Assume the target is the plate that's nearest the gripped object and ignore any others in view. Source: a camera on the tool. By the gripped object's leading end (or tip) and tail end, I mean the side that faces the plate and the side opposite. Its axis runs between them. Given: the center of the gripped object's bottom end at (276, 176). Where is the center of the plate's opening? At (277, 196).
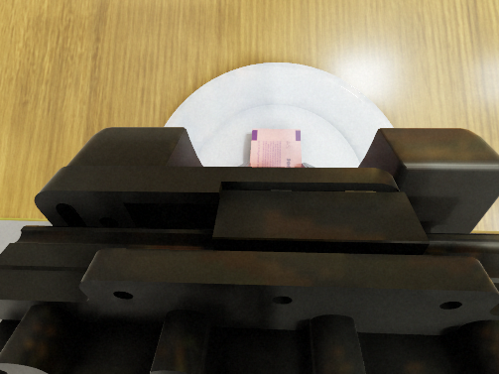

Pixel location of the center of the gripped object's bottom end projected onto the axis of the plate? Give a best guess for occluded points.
(277, 201)
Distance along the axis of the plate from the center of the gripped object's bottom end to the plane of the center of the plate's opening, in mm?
Can't tell exactly from nearly end-on: about 4 to 24 mm. A side view would help.
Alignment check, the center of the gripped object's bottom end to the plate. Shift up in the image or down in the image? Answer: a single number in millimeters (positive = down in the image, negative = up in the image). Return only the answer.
15
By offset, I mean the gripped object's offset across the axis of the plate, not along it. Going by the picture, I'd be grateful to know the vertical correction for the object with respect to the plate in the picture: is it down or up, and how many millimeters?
Down, 15 mm
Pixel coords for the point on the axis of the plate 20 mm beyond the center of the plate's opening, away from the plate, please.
(277, 205)
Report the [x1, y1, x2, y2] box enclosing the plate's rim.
[154, 74, 402, 338]
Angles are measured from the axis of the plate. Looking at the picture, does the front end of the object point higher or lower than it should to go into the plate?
lower
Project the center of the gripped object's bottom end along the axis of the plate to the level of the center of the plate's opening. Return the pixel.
(275, 173)
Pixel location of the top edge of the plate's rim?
(276, 74)
